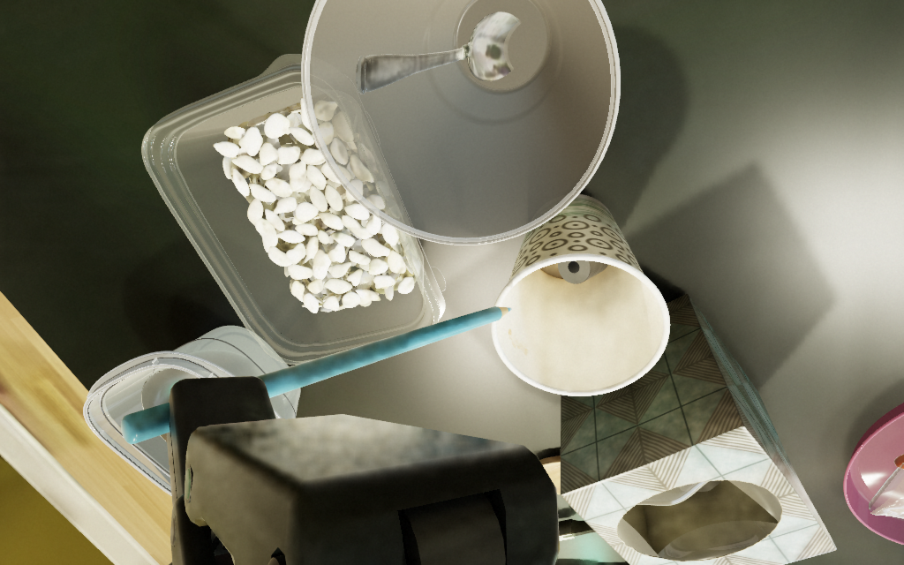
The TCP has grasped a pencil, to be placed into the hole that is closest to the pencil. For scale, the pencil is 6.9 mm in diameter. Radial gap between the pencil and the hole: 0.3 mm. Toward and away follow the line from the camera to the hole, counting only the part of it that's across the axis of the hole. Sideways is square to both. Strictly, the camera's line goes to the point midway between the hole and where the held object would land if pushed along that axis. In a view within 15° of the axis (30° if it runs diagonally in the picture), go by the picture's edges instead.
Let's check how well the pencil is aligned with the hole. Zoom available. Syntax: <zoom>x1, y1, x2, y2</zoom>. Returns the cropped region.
<zoom>450, 210, 610, 370</zoom>
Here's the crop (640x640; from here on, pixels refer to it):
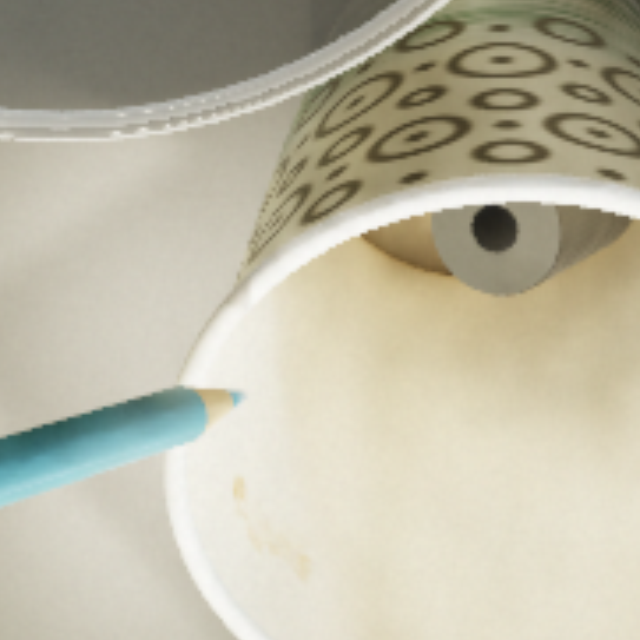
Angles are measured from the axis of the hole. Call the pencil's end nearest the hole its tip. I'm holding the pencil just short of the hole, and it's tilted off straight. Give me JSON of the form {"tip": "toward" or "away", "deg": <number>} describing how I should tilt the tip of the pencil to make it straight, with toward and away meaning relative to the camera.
{"tip": "toward", "deg": 4}
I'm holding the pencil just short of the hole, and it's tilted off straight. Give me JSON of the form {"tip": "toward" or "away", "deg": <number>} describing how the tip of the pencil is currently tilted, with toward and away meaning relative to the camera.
{"tip": "away", "deg": 4}
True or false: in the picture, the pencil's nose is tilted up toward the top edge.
False
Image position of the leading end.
(243, 395)
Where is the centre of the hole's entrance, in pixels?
(494, 228)
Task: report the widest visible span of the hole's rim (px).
50
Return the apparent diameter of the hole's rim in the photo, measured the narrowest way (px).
45
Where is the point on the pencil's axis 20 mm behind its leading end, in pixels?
(156, 422)
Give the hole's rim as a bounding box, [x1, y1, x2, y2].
[471, 204, 518, 252]
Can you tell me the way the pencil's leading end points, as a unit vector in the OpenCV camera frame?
[0.59, -0.12, 0.80]
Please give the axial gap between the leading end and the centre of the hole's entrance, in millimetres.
78
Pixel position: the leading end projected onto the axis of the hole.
(229, 357)
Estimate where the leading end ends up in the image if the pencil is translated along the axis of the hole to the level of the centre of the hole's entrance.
(506, 259)
